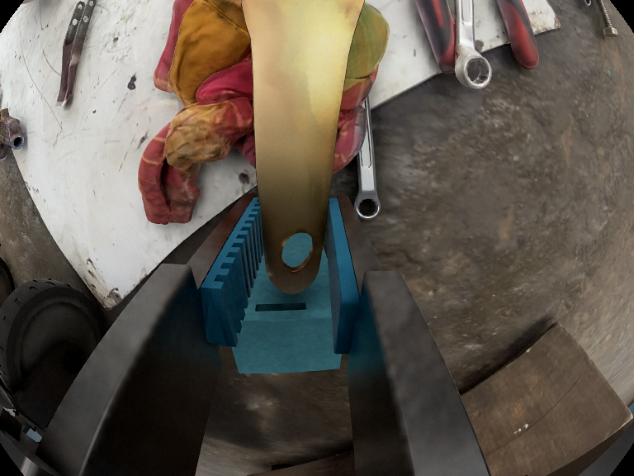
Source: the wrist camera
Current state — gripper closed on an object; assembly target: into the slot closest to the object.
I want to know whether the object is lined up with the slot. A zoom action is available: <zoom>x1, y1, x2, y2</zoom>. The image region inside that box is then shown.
<zoom>190, 120, 440, 370</zoom>
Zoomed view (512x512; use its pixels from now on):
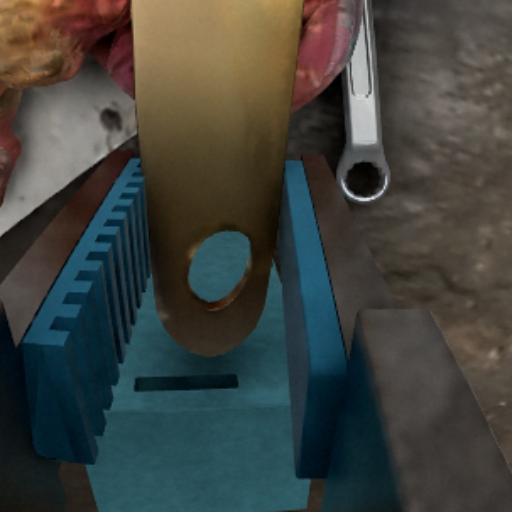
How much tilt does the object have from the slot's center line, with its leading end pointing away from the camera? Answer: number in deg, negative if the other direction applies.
2
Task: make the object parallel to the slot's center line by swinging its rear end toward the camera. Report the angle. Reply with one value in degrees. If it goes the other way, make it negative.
-2
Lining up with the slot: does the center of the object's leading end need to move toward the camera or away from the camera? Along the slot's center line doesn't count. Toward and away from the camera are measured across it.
away
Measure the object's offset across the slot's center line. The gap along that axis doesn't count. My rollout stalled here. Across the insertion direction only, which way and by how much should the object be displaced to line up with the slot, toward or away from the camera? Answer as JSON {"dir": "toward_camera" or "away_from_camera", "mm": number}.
{"dir": "away_from_camera", "mm": 2.7}
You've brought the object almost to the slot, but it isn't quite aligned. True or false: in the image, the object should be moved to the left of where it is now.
True
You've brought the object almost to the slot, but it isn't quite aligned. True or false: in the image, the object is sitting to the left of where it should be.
False
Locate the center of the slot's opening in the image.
(185, 383)
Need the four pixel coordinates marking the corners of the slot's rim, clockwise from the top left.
(135, 377), (236, 373), (238, 387), (133, 391)
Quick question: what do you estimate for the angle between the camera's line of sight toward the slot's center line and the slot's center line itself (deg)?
51
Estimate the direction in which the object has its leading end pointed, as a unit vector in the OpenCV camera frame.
[-0.04, 0.90, 0.44]
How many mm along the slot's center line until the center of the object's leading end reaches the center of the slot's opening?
9.0 mm
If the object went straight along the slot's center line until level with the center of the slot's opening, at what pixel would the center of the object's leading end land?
(211, 391)
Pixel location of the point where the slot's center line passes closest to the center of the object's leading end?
(183, 345)
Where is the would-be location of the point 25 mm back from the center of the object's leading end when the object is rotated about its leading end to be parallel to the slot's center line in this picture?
(207, 222)
